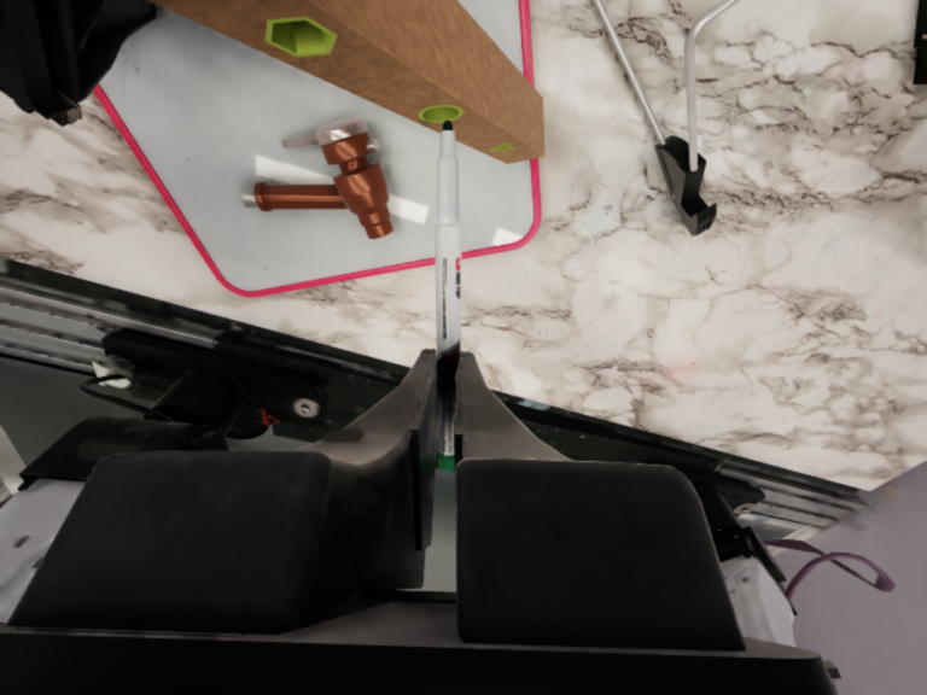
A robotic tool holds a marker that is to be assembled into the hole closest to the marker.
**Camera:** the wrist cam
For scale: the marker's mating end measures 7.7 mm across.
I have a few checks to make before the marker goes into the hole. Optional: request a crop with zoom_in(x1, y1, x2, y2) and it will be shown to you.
zoom_in(340, 40, 500, 200)
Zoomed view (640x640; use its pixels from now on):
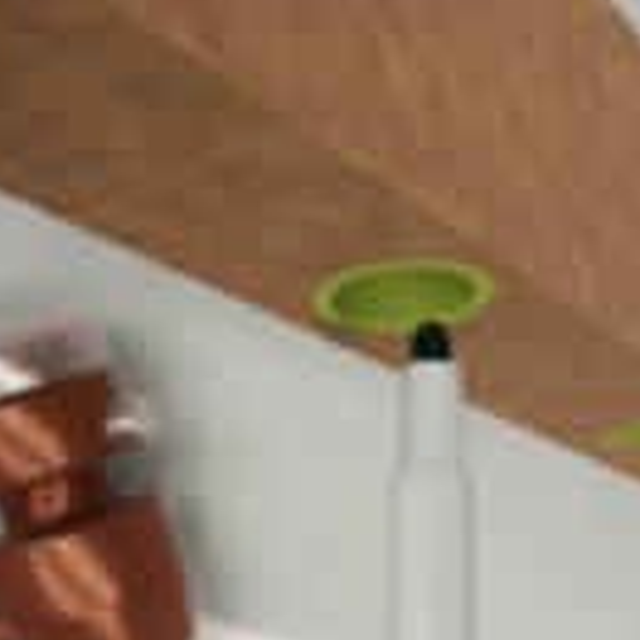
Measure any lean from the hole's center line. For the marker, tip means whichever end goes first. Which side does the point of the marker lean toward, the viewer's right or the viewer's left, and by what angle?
The viewer's right, 5°
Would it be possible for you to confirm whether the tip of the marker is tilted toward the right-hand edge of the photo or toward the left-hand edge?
It is tilted toward the right-hand edge.
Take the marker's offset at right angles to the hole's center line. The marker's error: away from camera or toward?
Toward the camera.
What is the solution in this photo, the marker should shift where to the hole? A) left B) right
A
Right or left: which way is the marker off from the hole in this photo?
It's off to the right.
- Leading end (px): (431, 321)
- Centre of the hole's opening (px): (403, 297)
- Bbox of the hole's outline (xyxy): [329, 266, 478, 325]
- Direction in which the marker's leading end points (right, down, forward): [0.01, -0.97, -0.24]
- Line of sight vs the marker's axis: 71°
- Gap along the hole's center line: 4.6 mm
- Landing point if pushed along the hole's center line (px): (425, 262)
